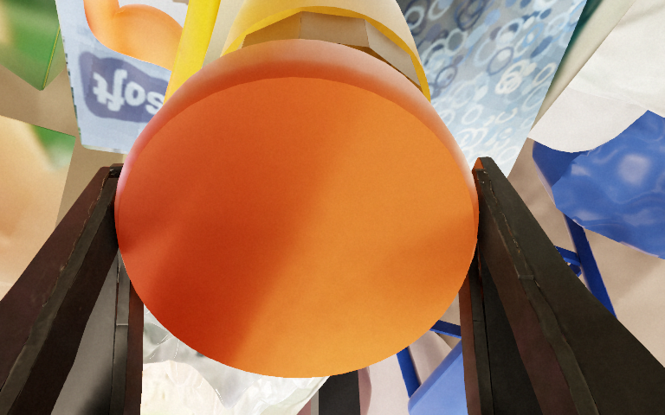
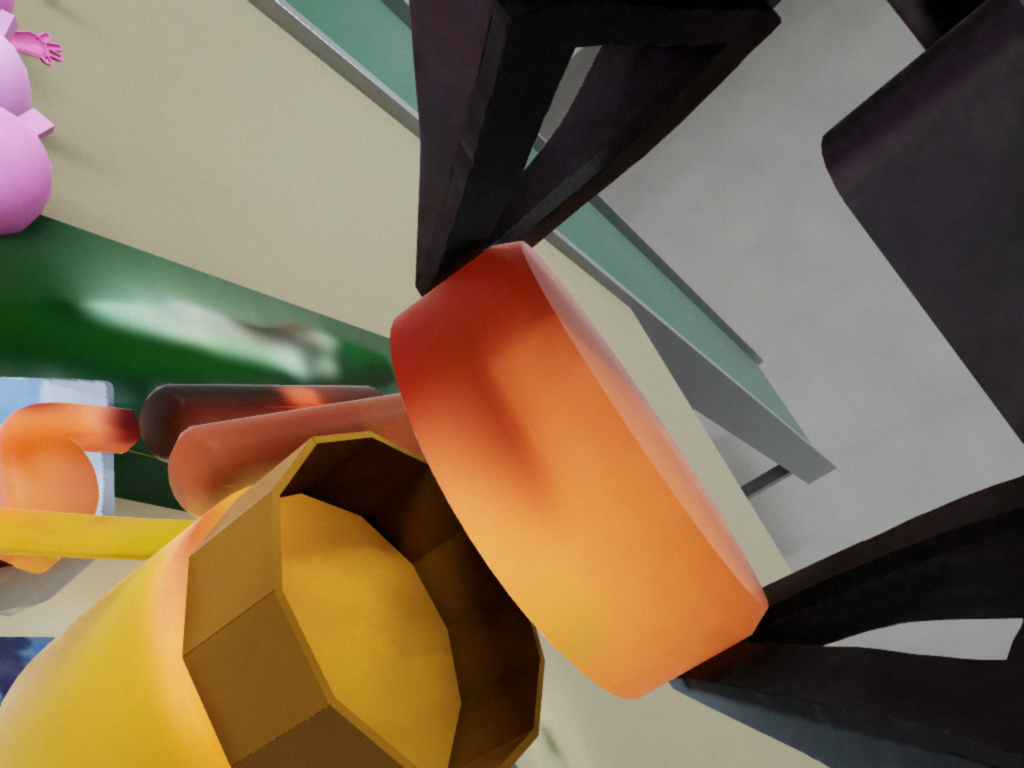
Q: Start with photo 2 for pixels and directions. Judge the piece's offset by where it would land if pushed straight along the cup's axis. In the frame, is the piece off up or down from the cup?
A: up
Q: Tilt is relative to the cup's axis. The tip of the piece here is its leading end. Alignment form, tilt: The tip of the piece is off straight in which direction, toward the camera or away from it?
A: The tip is off straight by 9.6° toward the camera.
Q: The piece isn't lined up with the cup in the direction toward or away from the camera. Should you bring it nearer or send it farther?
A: Nearer
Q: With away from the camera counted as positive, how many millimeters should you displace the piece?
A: -3.3 mm
